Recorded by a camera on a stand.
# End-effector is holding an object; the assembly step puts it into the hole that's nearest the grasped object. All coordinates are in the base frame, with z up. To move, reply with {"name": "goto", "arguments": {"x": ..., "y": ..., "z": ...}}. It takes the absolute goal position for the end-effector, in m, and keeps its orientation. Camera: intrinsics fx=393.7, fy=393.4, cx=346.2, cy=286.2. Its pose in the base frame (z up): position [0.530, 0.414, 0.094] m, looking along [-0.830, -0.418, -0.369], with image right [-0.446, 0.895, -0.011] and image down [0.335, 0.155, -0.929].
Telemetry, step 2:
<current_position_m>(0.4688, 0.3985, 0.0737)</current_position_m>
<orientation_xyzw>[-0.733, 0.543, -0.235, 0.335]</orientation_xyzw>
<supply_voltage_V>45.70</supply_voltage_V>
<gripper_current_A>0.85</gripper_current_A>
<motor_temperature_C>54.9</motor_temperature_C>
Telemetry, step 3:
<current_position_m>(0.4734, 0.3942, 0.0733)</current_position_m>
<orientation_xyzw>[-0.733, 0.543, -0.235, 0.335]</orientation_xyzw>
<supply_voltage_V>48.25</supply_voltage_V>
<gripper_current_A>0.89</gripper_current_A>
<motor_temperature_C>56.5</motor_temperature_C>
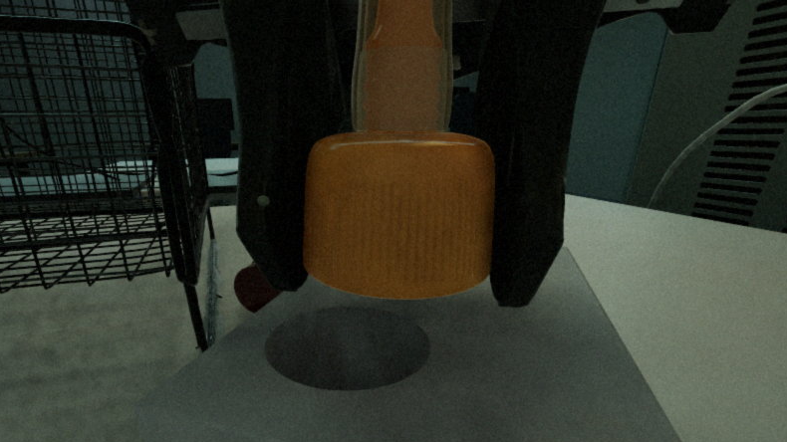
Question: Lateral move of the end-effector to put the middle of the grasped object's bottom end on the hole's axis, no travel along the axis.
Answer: {"name": "goto", "arguments": {"x": 0.4745, "y": 0.3851, "z": 0.0733}}
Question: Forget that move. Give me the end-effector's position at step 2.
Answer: (0.4688, 0.3985, 0.0737)
